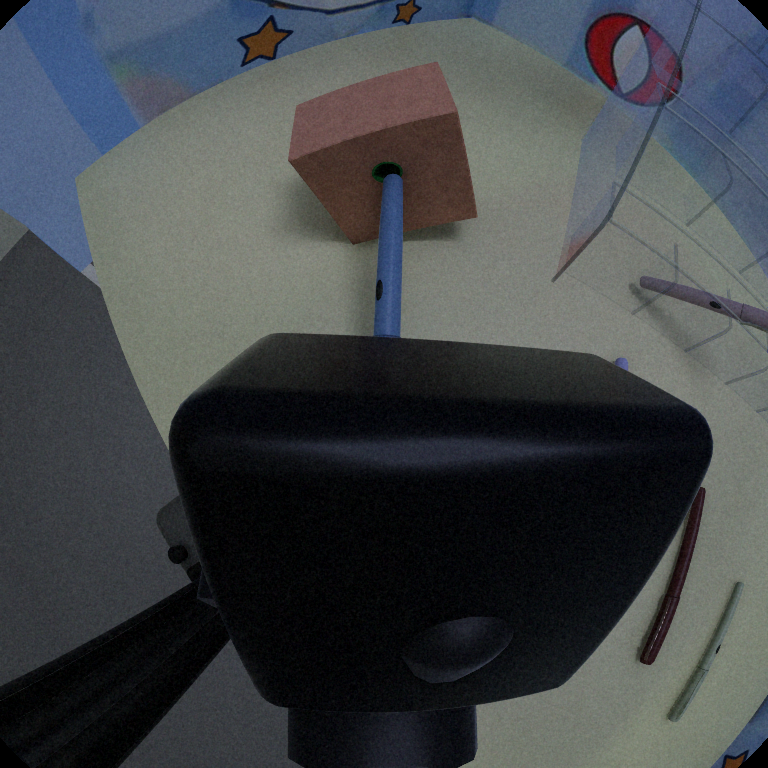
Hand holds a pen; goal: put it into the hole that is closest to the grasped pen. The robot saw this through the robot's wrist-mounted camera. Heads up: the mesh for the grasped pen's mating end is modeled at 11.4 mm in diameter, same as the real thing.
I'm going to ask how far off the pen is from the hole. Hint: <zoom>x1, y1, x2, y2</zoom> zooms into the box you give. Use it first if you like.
<zoom>360, 140, 460, 240</zoom>
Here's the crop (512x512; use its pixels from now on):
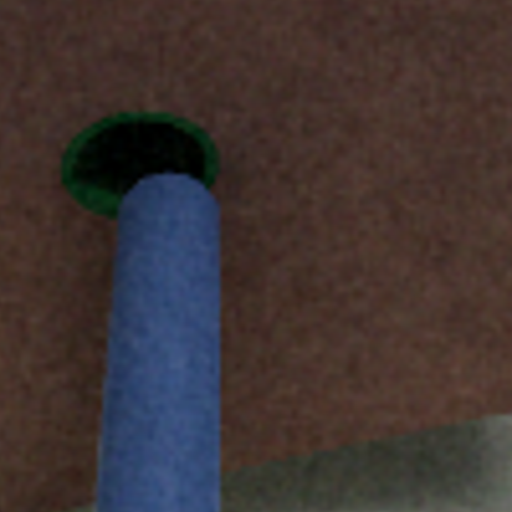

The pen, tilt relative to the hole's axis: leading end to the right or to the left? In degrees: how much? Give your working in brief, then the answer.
Leading end at [170, 194]
30 mm back along its center line: [159, 447]
If it were straight, that would be at [197, 414]
The difference has a component of 41.3 px to the left
At about 10.77 px/mm, that's 41.3 / 10.77 = 3.8 mm
Its back end leans asin(3.8 / 30) = 7° that way, so its leading end points to the right
Answer: Right, 7 deg

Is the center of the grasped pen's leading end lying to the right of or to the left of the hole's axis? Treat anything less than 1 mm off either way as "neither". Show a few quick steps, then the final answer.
Leading end at [170, 194], hole at [140, 167]
Gap along the axis ≈ 2.4 mm
Pushed straight in, it lands at [167, 178]
Its miss has a component of 26.2 px to the right
Scale that way ≈ 9.97 px/mm
Offset = 26.2 / 9.97 = 2.6 mm
Answer: Right

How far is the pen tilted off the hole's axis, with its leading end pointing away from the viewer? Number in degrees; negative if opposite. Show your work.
Leading end at [170, 194]
30 mm back along its center line: [159, 447]
If it were straight, that would be at [197, 414]
The difference has a component of 34.4 px away from the viewer
At about 6.47 px/mm, that's 34.4 / 6.47 = 5.3 mm
Its back end leans asin(5.3 / 30) = 10° that way, so its leading end points toward the viewer
Answer: -10

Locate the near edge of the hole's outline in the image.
[134, 120]

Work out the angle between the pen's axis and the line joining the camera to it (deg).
55 deg

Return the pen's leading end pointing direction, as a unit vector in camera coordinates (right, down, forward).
[0.04, -1.00, 0.04]
